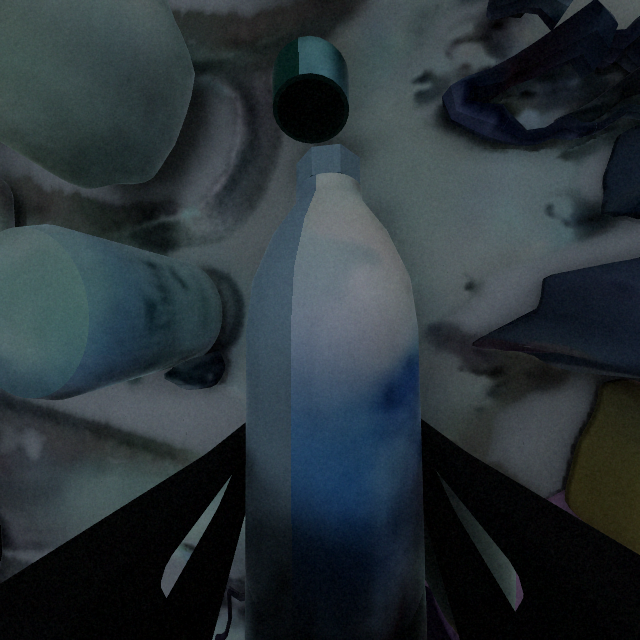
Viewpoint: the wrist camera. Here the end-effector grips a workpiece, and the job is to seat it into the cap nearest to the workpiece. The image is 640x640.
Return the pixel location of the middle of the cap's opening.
[311, 114]
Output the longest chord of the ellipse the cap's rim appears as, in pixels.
67
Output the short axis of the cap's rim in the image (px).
61
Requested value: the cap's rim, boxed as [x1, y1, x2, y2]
[277, 79, 344, 140]
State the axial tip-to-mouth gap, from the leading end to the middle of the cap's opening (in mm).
26.2
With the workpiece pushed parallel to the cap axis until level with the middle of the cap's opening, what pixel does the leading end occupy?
[328, 109]
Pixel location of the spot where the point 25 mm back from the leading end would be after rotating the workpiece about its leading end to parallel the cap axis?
[329, 227]
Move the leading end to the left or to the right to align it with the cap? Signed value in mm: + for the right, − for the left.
-7.6
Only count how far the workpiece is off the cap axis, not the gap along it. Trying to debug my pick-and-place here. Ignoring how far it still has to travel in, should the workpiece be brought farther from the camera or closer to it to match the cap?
Farther
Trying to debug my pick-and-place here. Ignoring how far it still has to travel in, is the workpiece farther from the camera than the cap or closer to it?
Closer
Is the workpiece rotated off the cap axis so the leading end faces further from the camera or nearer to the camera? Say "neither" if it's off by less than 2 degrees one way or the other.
further
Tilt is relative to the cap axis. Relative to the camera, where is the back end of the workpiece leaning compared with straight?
Toward the camera
